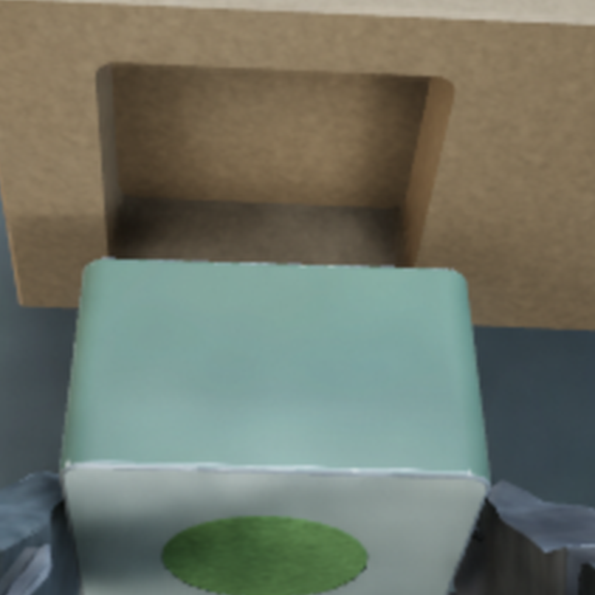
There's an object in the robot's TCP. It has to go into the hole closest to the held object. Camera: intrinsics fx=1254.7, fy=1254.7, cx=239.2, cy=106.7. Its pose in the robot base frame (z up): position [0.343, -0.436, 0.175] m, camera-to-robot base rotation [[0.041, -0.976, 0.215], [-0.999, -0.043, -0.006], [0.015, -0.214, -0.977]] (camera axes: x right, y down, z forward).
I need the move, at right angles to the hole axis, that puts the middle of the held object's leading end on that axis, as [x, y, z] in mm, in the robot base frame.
[1.8, 0.5, 3.1]
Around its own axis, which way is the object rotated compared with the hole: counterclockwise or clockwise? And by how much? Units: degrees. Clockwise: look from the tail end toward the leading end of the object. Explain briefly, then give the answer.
Across its leading end, its midline runs from (93, 356) to (441, 366)
Matched to the hole, that would run from (93, 355) to (441, 367)
So it's rolled about 0°
=> 0°
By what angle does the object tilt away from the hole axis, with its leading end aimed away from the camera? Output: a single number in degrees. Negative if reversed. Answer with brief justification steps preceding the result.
If it were straight, the object would be seen about 58° from end-on
It's seen about 59° from end-on
Its tail end leans 59 - 58 = 1° farther from the camera, so its leading end points closer to the camera
=> -1
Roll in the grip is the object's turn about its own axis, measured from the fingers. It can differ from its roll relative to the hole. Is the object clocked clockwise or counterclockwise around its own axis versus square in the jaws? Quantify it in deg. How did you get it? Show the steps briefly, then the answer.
Across its leading end, its midline runs from (93, 356) to (441, 366)
Square in the fingers, that would run from (93, 357) to (441, 365)
So it's rolled about 1° clockwise
=> clockwise, 1°
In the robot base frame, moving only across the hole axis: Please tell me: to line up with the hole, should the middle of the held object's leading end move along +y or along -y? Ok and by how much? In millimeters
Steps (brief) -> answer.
Move right ≈ -0.3 mm, along [0.02, -1.00, 0.04]
Move farther from the camera ≈ -3.6 mm, along [-0.51, -0.04, -0.86]
y: -0.3 × -1.0 + -3.6 × -0.04 = 0.4 mm
=> +y, 0.4 mm
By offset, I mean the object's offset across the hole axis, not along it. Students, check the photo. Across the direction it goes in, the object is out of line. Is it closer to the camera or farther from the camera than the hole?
Farther
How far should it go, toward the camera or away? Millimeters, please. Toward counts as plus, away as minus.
+3.6 mm
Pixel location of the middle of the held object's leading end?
(267, 361)
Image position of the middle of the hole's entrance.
(267, 185)
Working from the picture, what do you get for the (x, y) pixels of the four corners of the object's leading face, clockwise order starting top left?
(82, 255), (469, 266), (418, 448), (103, 438)
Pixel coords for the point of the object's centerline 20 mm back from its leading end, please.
(267, 544)
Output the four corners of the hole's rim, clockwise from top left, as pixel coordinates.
(94, 61), (458, 77), (410, 288), (109, 275)
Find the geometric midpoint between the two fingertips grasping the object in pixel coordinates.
(266, 498)
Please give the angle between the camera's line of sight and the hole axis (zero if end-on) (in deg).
50°
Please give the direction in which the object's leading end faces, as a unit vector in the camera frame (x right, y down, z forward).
[0.02, -0.74, 0.67]
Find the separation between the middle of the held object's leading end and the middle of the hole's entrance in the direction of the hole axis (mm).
21.3 mm
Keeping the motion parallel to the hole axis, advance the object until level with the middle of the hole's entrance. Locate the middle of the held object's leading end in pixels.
(269, 205)
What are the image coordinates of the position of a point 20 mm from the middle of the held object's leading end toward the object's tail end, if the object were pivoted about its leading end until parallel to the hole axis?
(265, 542)
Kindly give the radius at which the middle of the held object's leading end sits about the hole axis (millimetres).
3.6 mm
